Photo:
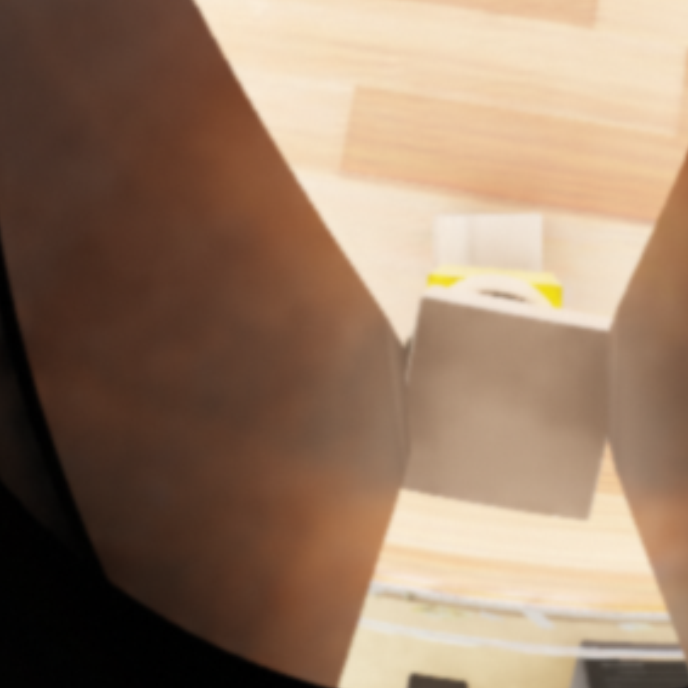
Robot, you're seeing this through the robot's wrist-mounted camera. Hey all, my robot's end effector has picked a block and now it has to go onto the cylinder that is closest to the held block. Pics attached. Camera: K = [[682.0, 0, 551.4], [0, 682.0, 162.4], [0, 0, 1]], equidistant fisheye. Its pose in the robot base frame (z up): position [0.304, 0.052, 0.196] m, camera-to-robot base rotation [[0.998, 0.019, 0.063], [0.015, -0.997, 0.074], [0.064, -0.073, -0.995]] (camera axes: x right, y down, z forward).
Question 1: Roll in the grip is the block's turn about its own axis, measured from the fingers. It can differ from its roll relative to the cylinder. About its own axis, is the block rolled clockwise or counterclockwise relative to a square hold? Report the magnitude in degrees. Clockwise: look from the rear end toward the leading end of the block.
Clockwise, 13°

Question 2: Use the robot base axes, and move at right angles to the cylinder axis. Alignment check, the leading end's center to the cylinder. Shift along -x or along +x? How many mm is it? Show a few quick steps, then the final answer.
Move right ≈ -3.2 mm, along [1.00, 0.01, 0.00]
Move down in the image ≈ -0.4 mm, along [0.01, -1.00, 0.00]
x: -3.2 × 1.0 + -0.4 × 0.01 = -3.2 mm
Final answer: -x, 3.2 mm

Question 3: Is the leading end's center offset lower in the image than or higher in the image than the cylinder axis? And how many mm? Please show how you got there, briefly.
Leading end at [507, 389], cylinder at [488, 379]
Gap along the axis ≈ 5.1 mm
Pushed straight on, it lands at [507, 381]
Its miss has a component of 2.3 px down in the image
Scale that way ≈ 5.75 px/mm
Offset = 2.3 / 5.75 = 0.4 mm
Final answer: Lower, 0.4 mm

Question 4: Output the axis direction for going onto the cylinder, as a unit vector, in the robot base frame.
[0.00, 0.00, -1.00]

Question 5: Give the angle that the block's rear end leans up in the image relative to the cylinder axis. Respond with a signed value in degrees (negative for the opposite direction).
0

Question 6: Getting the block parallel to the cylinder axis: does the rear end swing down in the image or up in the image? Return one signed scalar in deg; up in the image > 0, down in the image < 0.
0

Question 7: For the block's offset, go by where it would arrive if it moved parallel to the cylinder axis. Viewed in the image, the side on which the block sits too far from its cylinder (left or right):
Right

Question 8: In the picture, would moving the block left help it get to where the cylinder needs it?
Yes

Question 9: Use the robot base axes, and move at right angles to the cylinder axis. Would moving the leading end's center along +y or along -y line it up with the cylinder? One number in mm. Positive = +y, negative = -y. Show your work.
Move right ≈ -3.2 mm, along [1.00, 0.01, 0.00]
Move down in the image ≈ -0.4 mm, along [0.01, -1.00, 0.00]
y: -3.2 × 0.01 + -0.4 × -1.0 = 0.4 mm
Final answer: 0.4

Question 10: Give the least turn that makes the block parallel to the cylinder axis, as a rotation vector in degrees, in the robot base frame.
[0, 0, 0]
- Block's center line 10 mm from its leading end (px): [507, 406]
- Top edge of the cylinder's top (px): [487, 288]
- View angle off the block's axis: 15°
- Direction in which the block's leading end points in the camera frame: [-0.06, 0.07, 1.00]
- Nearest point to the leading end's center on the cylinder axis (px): [487, 386]
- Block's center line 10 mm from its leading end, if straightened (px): [507, 406]
